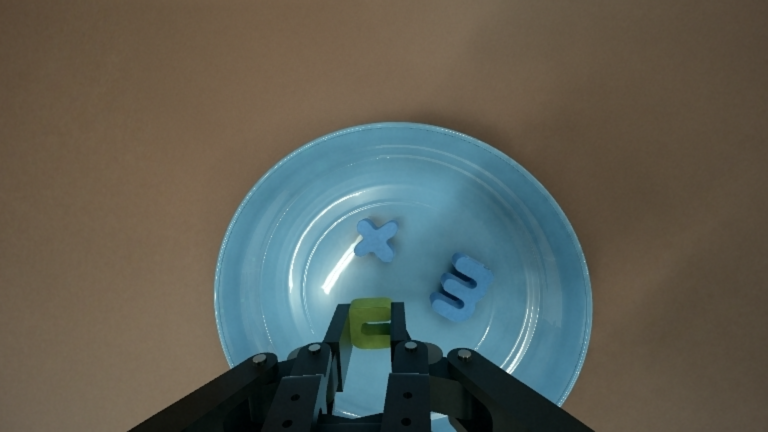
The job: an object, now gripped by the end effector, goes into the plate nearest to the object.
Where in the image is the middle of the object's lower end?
(372, 317)

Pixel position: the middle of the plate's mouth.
(391, 317)

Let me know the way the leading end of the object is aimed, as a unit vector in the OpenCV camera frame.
[0.04, -0.16, 0.99]

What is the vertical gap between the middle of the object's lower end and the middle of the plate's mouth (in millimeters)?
2 mm

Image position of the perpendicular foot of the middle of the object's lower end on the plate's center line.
(391, 319)

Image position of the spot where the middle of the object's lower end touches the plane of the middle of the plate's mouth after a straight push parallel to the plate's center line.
(373, 315)

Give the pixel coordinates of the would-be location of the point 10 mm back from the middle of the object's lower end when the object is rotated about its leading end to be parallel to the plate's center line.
(369, 326)

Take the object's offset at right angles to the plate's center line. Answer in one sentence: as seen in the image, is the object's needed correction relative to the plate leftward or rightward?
Its needed correction is rightward.

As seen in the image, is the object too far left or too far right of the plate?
Too far left

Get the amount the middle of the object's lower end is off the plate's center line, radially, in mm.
10 mm

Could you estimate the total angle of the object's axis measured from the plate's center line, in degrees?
3°
